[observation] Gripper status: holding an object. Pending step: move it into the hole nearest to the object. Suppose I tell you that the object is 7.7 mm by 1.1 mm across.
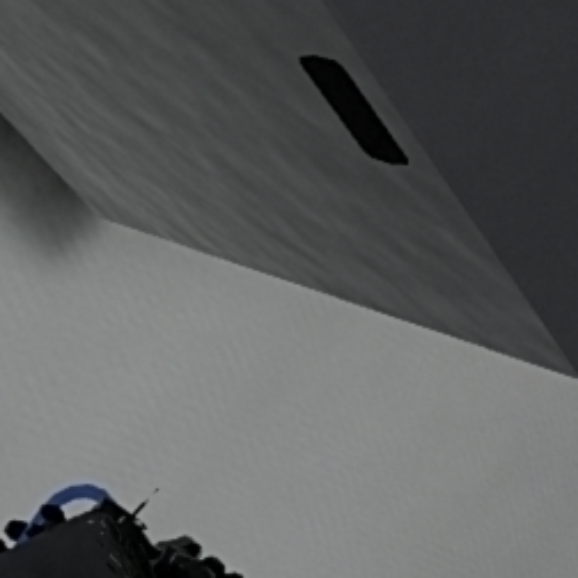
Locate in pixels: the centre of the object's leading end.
(105, 489)
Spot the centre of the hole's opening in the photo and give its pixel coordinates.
(354, 111)
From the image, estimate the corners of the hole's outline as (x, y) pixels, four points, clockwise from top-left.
(292, 53), (336, 57), (415, 168), (370, 160)
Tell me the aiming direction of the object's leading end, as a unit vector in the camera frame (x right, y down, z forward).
[0.57, -0.82, -0.05]
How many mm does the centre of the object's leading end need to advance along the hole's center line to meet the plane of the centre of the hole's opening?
34.1 mm
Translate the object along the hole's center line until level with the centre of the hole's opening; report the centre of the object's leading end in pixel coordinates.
(390, 141)
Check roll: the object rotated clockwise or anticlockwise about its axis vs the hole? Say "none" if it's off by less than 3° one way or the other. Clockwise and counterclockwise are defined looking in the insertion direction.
none
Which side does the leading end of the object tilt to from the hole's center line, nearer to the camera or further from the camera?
nearer
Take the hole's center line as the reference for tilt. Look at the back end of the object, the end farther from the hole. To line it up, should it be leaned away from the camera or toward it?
Toward it
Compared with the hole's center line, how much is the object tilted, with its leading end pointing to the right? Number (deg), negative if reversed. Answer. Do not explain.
-4
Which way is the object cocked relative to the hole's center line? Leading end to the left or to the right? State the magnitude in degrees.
left, 4°
